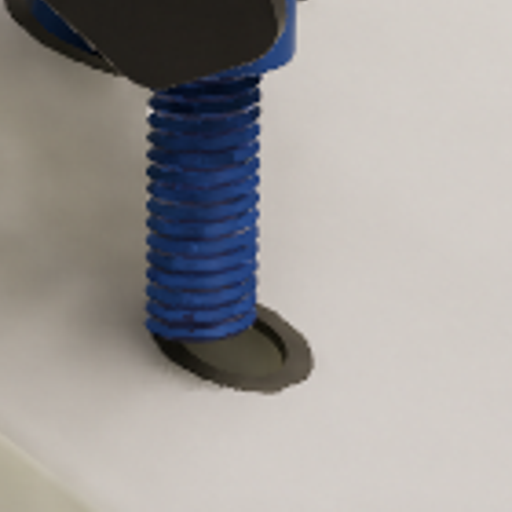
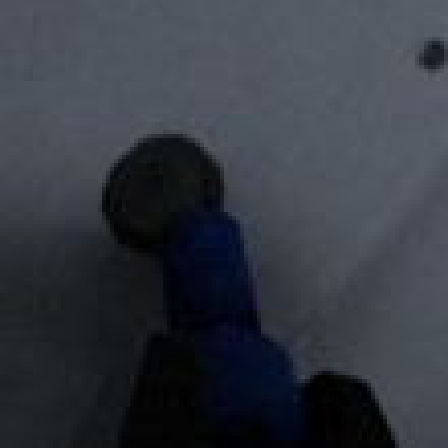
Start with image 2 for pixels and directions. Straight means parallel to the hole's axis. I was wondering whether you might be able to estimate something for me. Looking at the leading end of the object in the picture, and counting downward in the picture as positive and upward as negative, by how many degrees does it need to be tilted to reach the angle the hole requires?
+15°
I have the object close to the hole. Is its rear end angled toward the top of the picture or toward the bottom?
Bottom
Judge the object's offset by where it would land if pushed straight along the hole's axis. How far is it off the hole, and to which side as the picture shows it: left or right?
2.7 mm to the right
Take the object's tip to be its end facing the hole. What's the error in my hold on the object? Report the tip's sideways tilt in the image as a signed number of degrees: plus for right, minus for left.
14°
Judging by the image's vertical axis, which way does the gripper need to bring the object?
Up
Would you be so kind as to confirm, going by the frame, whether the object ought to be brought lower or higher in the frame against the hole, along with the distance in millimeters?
Higher, 3.6 mm
